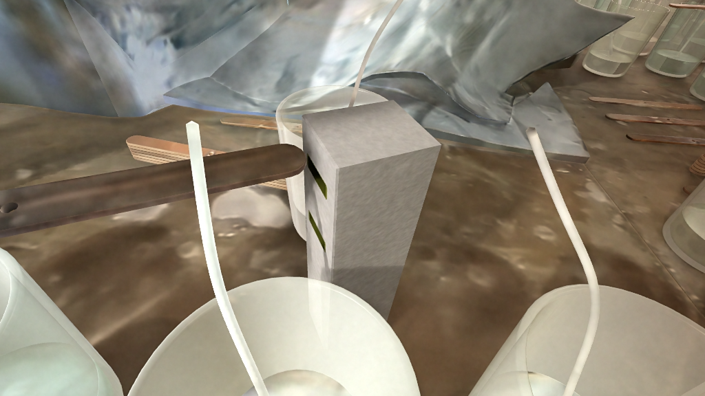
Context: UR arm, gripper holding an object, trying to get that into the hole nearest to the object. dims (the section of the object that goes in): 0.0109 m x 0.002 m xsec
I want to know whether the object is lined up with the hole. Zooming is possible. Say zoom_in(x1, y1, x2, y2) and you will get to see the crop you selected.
zoom_in(140, 60, 380, 300)
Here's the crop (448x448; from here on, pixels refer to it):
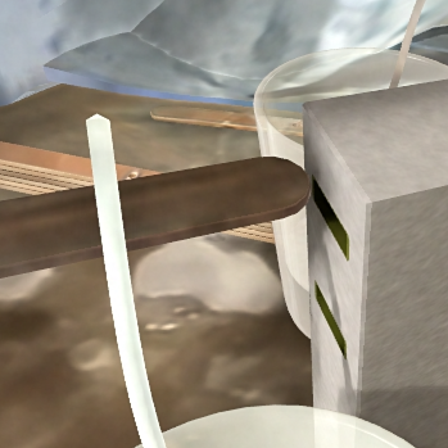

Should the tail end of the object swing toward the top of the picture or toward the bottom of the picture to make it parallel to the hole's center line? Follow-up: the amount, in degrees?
1° down

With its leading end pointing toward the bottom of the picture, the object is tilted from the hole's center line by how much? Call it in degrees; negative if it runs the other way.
1

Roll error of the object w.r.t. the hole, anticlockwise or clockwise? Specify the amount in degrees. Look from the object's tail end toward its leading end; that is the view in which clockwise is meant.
7° clockwise

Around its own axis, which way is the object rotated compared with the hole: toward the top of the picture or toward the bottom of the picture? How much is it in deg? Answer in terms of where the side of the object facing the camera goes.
7° down

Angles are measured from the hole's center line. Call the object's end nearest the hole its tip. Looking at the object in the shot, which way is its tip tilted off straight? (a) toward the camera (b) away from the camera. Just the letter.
b

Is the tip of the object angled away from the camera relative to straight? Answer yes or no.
yes

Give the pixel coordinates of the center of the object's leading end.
(308, 179)

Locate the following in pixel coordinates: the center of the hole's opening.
(329, 216)

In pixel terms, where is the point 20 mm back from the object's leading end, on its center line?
(156, 208)

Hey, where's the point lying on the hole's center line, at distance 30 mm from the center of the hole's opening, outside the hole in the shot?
(95, 270)

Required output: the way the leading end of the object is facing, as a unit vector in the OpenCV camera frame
[0.90, -0.23, 0.38]

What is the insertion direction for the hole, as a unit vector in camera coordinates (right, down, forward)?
[0.91, -0.24, 0.35]

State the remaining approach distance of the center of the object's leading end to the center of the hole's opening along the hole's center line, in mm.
1.4 mm

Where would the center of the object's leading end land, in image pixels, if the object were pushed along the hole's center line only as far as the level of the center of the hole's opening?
(318, 177)

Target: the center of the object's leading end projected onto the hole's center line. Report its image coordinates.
(319, 218)

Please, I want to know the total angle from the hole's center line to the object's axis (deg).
2

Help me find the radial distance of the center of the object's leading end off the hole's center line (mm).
5.6
